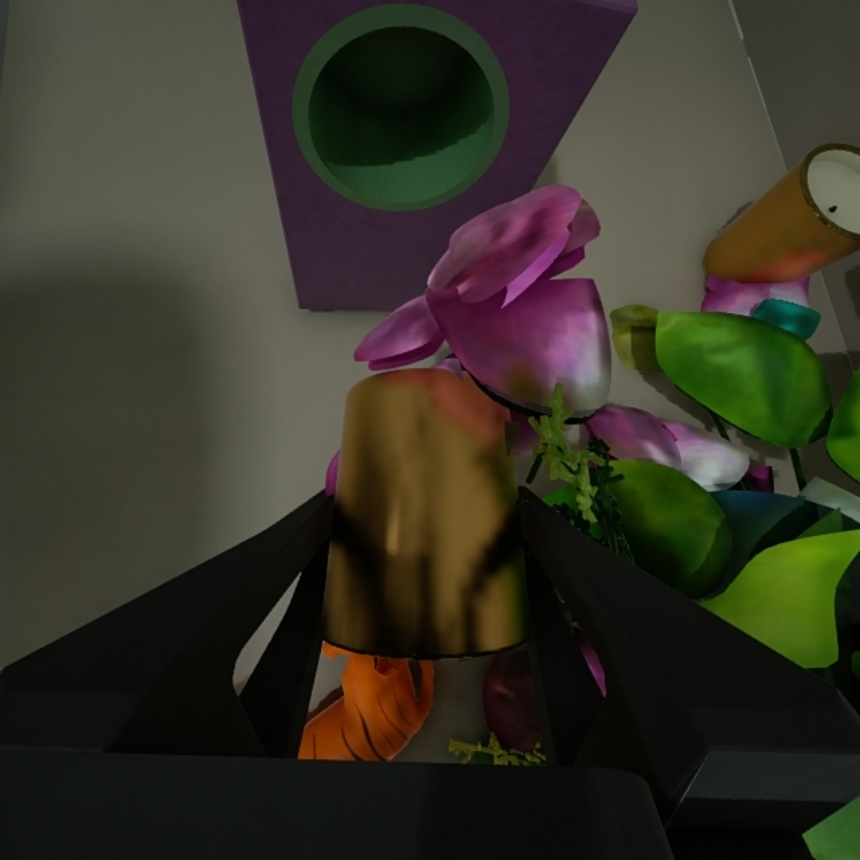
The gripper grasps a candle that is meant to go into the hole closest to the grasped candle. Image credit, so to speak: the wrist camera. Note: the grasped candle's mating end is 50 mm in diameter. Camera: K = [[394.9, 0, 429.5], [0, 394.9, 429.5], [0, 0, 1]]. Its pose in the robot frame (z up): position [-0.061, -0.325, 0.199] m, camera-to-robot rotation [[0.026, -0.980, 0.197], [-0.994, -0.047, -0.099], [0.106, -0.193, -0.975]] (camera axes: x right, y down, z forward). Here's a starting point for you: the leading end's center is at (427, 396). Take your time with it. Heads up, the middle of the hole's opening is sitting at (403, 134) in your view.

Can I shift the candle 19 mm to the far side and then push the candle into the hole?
No. That move goes the wrong way. Tilt the candle's rear end 6° right and 4° to the far side, pivoting on its leading end. Move the candle 19 mm to the near side. Then slide it straight in.
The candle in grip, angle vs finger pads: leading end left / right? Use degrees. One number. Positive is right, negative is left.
-1
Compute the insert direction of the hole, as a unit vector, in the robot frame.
[0.99, 0.12, 0.00]
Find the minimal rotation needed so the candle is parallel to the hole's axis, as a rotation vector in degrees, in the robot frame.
[0, -3, 6]
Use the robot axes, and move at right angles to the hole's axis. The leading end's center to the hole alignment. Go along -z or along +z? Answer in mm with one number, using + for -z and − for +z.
-19
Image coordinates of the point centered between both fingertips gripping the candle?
(428, 500)
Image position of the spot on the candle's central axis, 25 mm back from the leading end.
(427, 481)
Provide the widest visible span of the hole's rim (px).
187
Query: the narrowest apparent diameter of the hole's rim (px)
176
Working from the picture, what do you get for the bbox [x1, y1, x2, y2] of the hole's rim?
[308, 27, 494, 202]
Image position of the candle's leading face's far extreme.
(429, 419)
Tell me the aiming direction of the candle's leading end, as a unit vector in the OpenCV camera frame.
[0.01, -0.97, 0.26]
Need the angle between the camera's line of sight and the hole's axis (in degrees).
42
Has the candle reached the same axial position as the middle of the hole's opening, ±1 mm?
No
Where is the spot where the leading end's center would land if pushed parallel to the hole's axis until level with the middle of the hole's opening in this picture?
(408, 188)
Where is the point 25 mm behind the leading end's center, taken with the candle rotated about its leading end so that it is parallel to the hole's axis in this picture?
(435, 482)
